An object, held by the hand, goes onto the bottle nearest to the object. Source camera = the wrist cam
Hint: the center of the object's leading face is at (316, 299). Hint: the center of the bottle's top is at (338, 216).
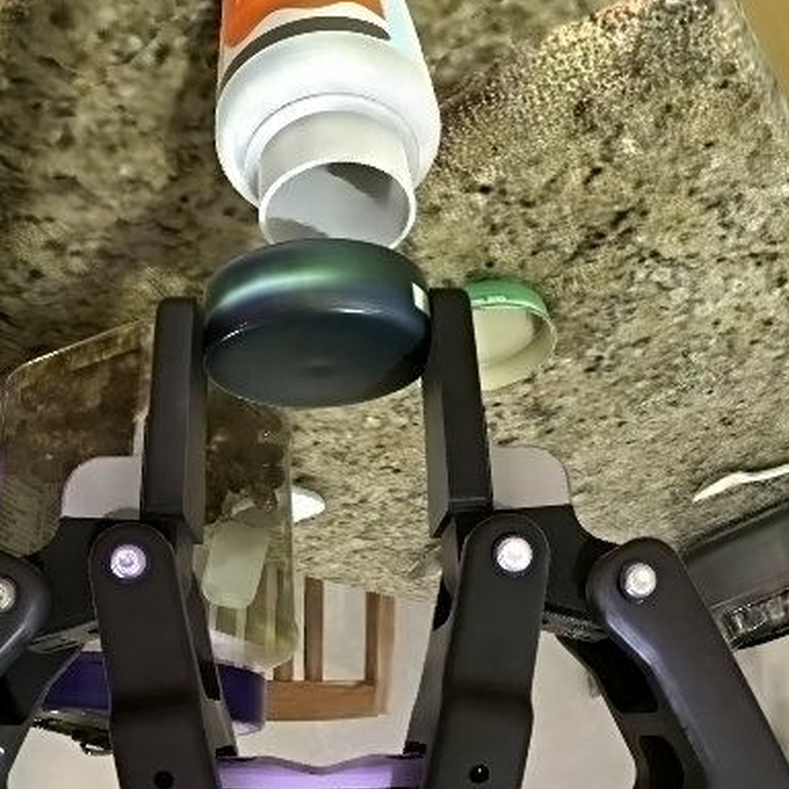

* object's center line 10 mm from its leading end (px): (319, 350)
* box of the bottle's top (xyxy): [258, 156, 416, 268]
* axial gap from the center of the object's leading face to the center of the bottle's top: 22.4 mm
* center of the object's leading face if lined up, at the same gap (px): (347, 305)
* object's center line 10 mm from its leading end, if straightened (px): (319, 345)
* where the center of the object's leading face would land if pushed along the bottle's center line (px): (309, 210)
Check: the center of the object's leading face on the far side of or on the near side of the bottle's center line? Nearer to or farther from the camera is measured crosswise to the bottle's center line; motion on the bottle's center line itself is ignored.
near side
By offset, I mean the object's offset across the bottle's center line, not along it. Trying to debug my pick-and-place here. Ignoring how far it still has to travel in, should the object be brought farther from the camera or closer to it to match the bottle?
Farther
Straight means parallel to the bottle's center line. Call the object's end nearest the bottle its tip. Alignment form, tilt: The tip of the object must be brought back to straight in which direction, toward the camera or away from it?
The tip must be brought back 9° away from the camera.
